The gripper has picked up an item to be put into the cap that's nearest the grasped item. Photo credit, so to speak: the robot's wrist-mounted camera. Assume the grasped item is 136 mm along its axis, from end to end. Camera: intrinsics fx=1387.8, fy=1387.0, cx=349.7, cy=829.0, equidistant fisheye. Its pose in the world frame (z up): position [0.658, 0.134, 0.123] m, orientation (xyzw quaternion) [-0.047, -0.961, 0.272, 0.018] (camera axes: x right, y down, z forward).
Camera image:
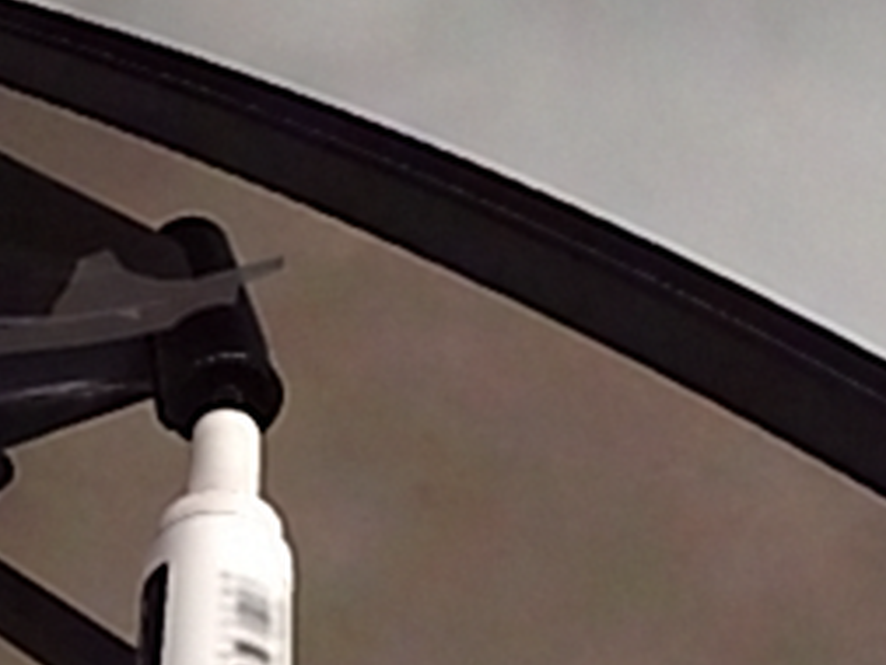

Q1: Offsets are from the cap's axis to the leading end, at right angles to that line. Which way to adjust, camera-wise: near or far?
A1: Far.

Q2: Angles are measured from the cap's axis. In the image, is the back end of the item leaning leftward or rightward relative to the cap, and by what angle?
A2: Leftward, 11°

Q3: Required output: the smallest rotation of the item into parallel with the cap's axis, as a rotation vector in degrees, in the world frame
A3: [5, 0, 11]

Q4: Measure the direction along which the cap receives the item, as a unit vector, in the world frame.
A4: [0.11, -0.99, -0.06]

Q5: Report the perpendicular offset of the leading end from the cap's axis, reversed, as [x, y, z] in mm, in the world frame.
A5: [0.2, 0.3, -4.4]

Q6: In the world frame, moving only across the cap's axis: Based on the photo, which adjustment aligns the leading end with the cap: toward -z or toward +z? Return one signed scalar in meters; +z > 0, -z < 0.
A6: -0.0044

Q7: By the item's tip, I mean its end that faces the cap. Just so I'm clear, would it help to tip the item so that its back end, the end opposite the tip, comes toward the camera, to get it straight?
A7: Yes

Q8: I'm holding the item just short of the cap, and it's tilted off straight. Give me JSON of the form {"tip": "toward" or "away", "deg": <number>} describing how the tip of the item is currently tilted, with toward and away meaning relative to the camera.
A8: {"tip": "toward", "deg": 3}
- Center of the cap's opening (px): (224, 402)
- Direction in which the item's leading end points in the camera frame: [-0.02, -0.86, 0.51]
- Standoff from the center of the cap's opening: 0.0031 m
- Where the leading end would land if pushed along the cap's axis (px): (224, 373)
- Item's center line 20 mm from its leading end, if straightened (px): (256, 498)
